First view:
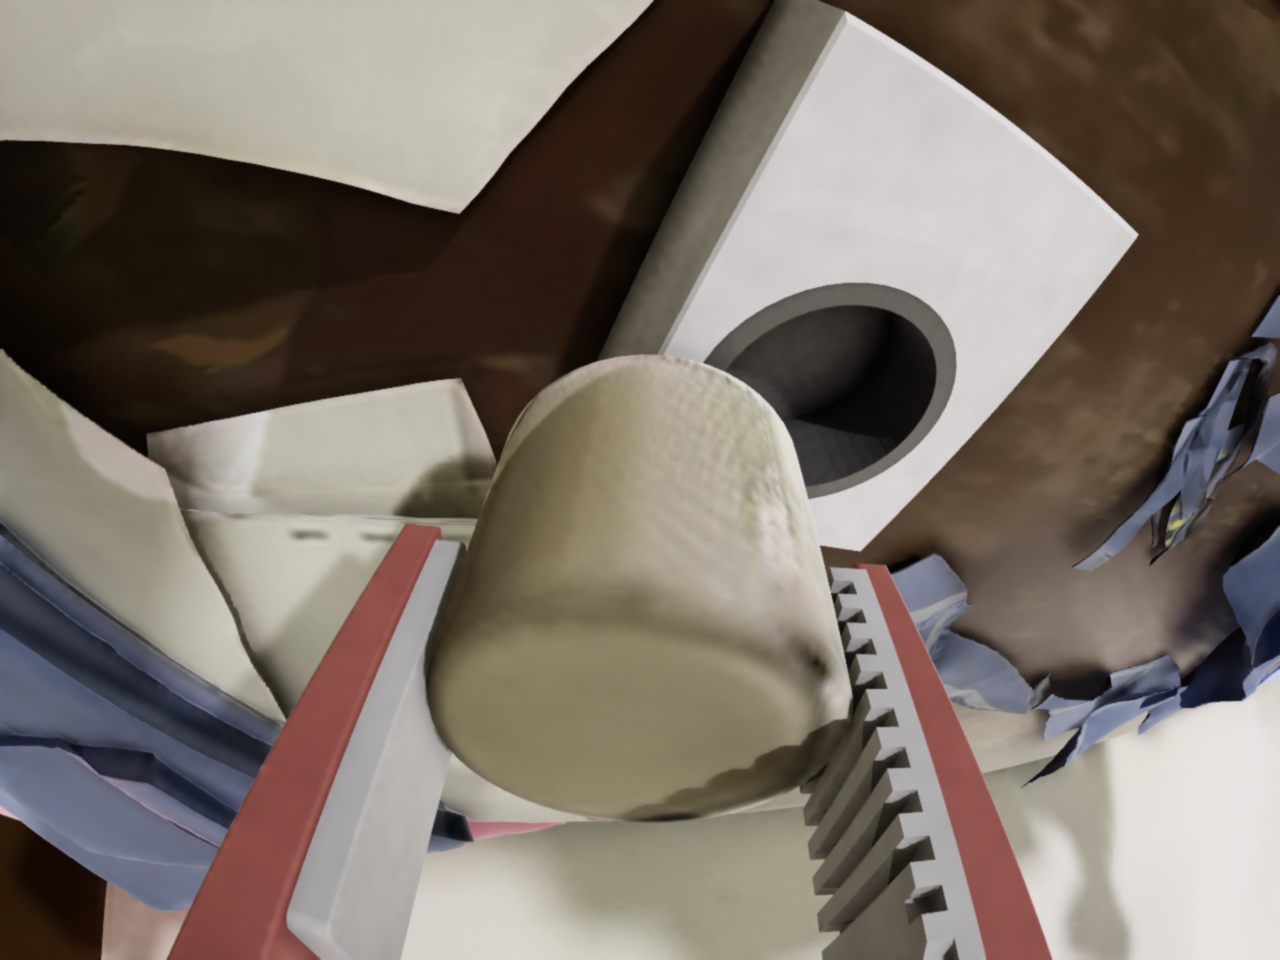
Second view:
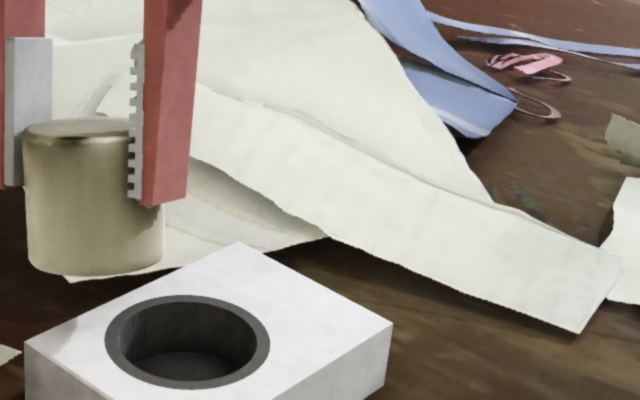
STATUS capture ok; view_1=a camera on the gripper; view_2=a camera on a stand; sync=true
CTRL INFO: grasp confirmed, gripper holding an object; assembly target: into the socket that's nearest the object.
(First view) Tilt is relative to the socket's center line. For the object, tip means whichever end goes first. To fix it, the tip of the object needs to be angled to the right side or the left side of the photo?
It needs to be angled to the left side.
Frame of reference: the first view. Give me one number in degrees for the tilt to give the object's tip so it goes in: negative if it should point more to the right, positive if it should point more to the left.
+5°
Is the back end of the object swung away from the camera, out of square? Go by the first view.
No
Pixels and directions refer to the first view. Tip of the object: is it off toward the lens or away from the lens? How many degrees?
Away from the lens, 14°
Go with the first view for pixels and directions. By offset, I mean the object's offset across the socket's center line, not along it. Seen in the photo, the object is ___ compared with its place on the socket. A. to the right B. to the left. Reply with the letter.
B
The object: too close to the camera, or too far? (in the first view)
Too close
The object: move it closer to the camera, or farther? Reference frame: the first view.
Farther
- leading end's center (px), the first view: (649, 483)
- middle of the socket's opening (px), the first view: (826, 407)
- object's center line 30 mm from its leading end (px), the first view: (639, 676)
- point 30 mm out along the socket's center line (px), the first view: (893, 564)
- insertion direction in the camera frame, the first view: [-0.12, -0.75, 0.65]
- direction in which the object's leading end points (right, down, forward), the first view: [0.04, -0.60, 0.80]
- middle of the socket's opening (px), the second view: (188, 339)
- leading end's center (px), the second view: (97, 258)
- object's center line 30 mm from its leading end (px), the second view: (93, 154)
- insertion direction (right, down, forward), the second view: [-0.10, 0.88, 0.46]
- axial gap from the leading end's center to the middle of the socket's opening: 16 mm
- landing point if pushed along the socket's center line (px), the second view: (97, 306)
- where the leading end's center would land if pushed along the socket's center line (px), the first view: (635, 400)
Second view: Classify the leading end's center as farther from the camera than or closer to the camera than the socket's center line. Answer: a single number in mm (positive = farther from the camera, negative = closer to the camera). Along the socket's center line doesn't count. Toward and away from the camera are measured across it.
+16
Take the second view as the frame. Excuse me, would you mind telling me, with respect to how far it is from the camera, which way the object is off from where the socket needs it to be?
Too far from the camera
